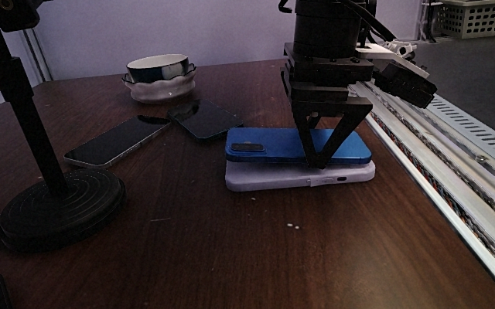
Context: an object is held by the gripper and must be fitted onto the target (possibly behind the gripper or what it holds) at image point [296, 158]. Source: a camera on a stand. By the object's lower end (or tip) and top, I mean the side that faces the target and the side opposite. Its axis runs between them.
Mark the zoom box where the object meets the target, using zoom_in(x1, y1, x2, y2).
zoom_in(170, 0, 470, 300)
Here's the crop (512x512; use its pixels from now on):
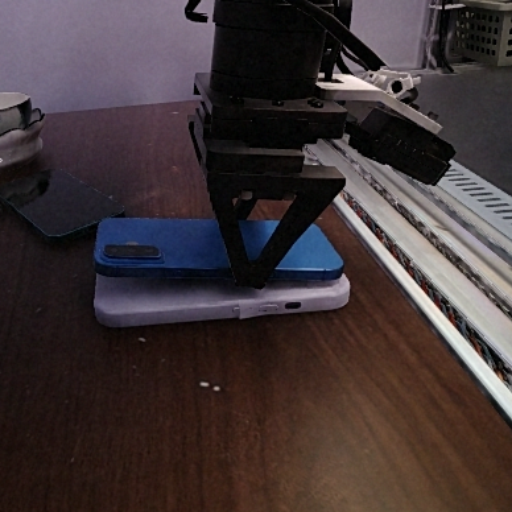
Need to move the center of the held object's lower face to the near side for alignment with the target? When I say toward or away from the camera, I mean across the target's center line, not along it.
Yes
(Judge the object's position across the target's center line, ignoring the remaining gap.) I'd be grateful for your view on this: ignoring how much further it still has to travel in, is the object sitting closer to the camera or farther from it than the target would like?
farther
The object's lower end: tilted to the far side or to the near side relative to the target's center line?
Near side
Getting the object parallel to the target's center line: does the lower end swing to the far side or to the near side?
Far side
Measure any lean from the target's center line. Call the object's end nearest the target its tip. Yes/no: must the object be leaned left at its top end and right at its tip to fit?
yes
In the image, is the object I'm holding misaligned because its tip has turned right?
No
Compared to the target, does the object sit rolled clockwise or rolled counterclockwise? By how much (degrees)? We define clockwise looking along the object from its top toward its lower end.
1.0 degrees clockwise
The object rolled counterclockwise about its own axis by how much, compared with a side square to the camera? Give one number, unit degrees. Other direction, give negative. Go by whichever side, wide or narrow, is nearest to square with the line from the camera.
9.0
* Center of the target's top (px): (214, 270)
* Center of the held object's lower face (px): (212, 252)
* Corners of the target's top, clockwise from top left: (98, 253), (317, 234), (357, 291), (92, 313)
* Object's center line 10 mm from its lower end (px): (213, 237)
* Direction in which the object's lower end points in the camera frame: [-0.01, 0.89, 0.46]
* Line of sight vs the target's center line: 60.5 degrees
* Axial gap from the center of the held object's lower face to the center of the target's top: 10.3 mm
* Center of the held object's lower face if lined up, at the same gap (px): (214, 255)
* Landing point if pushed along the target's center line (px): (213, 266)
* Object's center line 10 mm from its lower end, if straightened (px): (212, 237)
